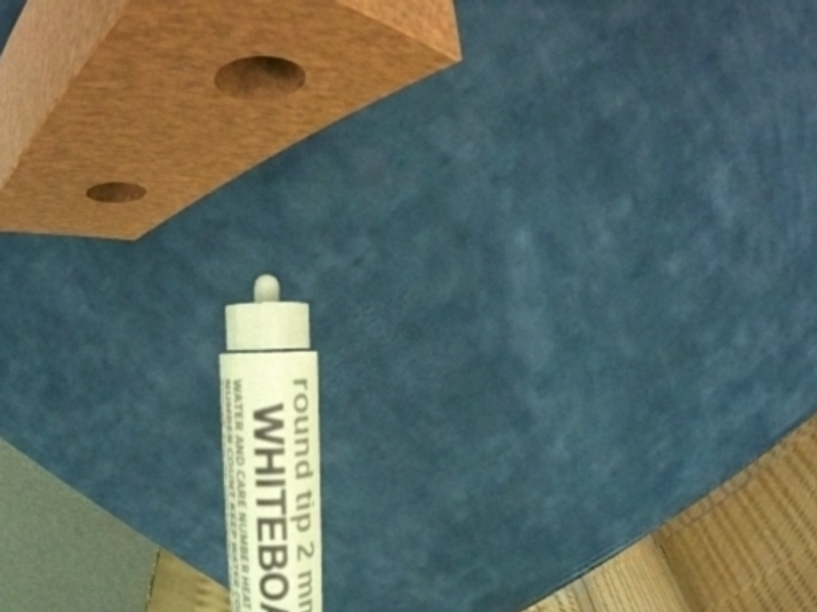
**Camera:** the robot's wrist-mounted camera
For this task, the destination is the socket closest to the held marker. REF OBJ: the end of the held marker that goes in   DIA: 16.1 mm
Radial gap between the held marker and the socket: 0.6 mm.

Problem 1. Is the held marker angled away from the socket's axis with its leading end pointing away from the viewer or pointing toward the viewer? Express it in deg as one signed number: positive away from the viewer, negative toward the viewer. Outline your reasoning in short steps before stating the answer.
If it were straight, the held marker would be seen about 77° from end-on
It's seen about 83° from end-on
Its back end leans 83 - 77 = 6° away from the viewer, so its leading end points toward the viewer
Answer: -6
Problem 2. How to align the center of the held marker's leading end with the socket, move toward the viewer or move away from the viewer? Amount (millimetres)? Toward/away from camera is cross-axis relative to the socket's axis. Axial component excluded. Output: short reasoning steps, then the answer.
Leading end at (266, 274), socket at (260, 79)
Gap along the axis ≈ 40.5 mm
Pushed straight in, it lands at (260, 63)
Its miss has a component of 15.4 px toward the viewer
Scale that way ≈ 2.64 px/mm
Offset = 15.4 / 2.64 = 5.8 mm
Answer: Away, 5.8 mm
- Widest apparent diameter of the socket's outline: 92 px
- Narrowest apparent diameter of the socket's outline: 44 px
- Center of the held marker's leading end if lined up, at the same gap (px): (265, 281)
